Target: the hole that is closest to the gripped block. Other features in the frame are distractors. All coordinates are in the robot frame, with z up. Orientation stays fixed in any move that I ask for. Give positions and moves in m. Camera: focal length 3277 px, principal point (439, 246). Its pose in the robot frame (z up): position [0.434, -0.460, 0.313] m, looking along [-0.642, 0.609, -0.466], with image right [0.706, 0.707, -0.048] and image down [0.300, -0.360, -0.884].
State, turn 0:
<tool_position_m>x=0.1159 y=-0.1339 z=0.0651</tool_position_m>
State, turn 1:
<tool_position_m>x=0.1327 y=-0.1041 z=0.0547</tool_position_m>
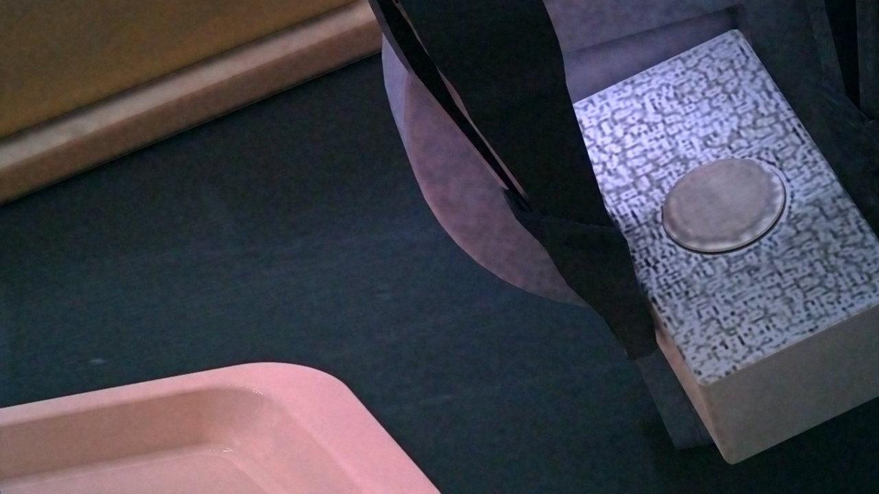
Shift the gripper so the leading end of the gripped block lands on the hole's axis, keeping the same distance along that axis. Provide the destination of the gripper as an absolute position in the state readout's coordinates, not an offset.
x=0.1327 y=-0.1040 z=0.0542
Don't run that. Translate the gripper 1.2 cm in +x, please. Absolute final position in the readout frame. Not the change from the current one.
x=0.1447 y=-0.1041 z=0.0547
